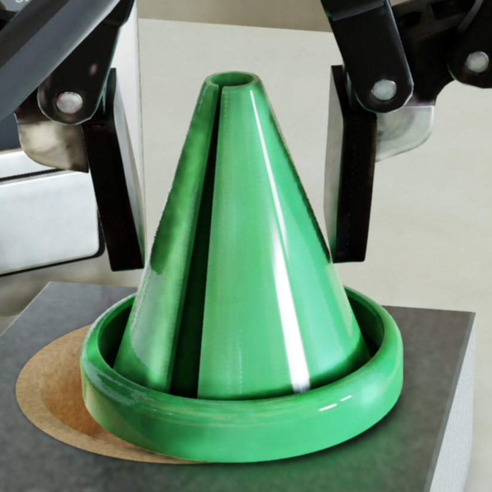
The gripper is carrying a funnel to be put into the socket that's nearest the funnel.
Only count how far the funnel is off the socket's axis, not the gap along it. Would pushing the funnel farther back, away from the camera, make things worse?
No
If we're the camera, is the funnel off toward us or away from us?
toward us
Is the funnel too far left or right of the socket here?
right
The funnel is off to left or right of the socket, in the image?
Right
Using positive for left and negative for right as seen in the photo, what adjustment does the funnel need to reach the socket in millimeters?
+9.6 mm
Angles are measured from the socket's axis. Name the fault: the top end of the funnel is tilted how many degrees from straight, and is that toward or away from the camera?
3 degrees toward the camera
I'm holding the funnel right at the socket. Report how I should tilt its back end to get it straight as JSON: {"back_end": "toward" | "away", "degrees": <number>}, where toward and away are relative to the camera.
{"back_end": "away", "degrees": 3}
